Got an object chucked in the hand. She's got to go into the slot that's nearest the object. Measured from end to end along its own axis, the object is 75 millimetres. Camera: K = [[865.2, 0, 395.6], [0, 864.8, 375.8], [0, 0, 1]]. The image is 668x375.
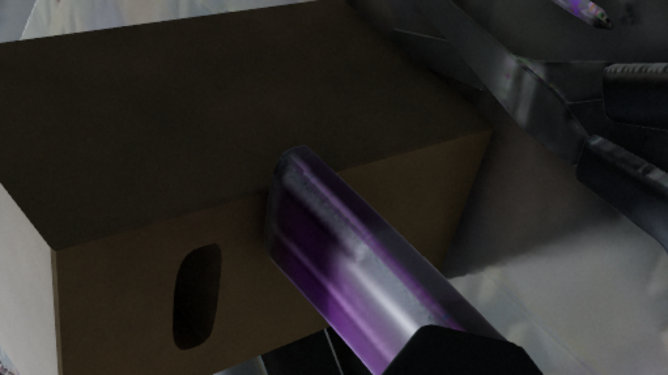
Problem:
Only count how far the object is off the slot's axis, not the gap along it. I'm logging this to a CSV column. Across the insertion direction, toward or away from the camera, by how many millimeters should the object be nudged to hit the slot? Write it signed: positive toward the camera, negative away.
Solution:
-6.1
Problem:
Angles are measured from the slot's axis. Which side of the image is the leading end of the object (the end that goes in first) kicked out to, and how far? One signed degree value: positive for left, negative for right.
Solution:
-2.2°
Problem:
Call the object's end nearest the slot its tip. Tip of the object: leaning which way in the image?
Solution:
Right
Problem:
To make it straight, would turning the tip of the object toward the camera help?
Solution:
Yes
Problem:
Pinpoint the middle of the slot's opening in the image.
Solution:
(196,300)
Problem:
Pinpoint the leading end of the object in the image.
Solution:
(284,203)
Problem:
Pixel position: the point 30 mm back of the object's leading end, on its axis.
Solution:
(387,317)
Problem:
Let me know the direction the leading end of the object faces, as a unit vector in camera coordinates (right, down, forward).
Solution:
[-0.59, -0.67, 0.45]
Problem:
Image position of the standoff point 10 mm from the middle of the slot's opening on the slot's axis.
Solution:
(227,337)
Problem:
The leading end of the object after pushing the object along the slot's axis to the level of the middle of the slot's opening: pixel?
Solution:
(278,197)
